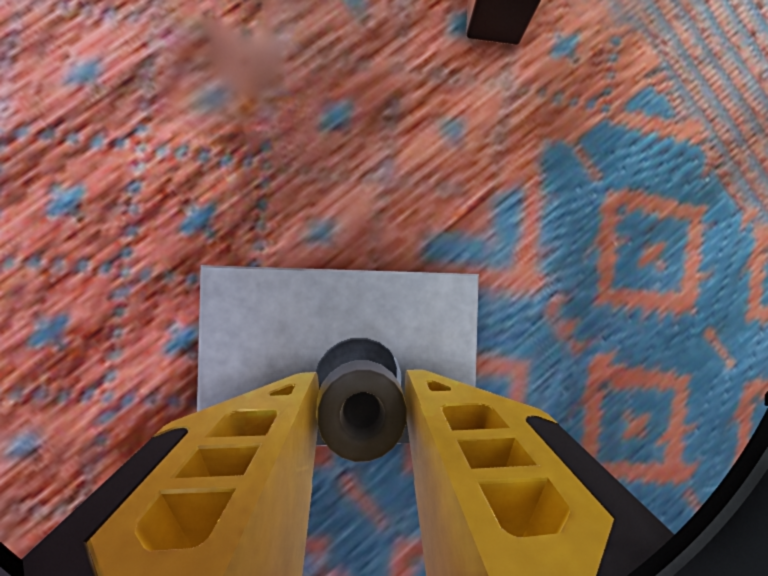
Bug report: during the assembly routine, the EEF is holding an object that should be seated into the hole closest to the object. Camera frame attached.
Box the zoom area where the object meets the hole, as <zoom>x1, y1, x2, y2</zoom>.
<zoom>240, 270, 490, 520</zoom>
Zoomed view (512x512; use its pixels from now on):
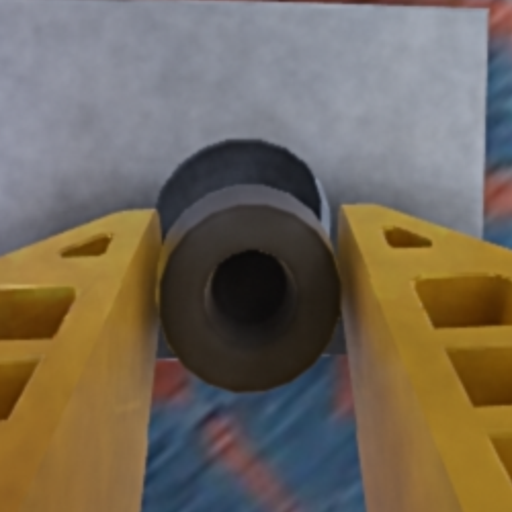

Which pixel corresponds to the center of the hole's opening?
[242, 227]

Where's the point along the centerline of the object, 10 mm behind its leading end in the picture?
[250, 291]

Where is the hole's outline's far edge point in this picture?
[258, 315]

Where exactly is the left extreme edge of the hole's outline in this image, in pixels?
[152, 247]

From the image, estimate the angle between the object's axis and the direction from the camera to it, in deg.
13°

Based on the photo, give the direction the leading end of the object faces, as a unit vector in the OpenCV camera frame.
[-0.11, 0.09, 0.99]

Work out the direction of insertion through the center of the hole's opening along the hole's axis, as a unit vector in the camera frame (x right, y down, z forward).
[-0.12, -0.01, 0.99]

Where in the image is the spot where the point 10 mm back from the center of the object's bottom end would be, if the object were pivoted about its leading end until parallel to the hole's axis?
[251, 299]

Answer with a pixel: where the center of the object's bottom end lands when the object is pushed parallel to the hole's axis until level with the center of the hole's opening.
[245, 266]

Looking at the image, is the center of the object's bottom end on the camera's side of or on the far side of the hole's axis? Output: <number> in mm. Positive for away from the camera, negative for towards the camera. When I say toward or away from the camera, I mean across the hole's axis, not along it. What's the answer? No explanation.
+5.8

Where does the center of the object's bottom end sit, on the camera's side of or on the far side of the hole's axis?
Far side

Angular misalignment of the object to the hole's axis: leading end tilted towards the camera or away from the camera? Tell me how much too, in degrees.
Away, 5°

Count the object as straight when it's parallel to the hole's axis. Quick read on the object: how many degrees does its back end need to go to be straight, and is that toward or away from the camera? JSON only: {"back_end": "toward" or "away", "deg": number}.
{"back_end": "away", "deg": 5}
